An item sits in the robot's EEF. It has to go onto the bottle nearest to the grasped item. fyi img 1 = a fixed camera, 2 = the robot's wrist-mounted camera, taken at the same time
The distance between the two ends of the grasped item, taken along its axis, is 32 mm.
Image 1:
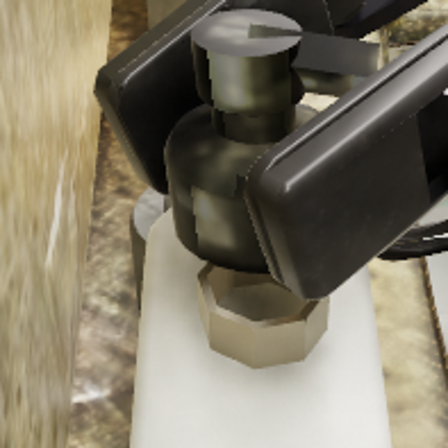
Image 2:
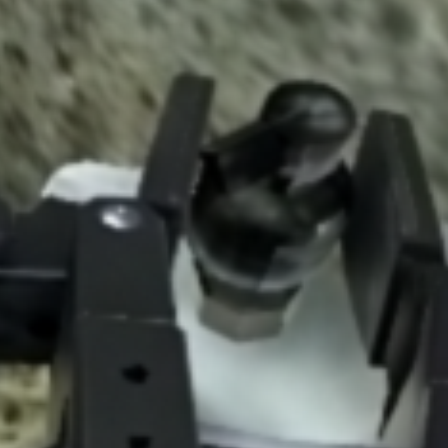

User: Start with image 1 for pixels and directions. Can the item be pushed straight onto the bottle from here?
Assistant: Not yet. Tilt the item's rear end 4.2° right and 6.2° to the near side, pivoting on its bottom. Then push it straight on.
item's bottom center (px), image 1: [263, 226]
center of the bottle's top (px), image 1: [263, 281]
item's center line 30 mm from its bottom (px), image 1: [246, 34]
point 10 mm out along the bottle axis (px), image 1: [263, 231]
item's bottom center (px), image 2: [259, 233]
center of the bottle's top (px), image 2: [249, 269]
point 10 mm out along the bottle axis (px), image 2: [256, 233]
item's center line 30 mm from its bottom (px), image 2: [310, 112]
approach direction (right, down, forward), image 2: [-0.13, 0.80, 0.59]
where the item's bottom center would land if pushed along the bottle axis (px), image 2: [251, 270]
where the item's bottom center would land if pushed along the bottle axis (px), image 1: [263, 278]
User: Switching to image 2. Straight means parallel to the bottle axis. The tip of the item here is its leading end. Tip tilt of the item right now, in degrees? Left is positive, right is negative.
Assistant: +7.5°
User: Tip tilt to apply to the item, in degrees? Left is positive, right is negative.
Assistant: -7.5°
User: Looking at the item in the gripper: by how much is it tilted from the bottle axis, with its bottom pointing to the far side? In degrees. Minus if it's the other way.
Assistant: 0.4
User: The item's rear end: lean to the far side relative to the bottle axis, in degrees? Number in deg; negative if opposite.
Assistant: -0.4
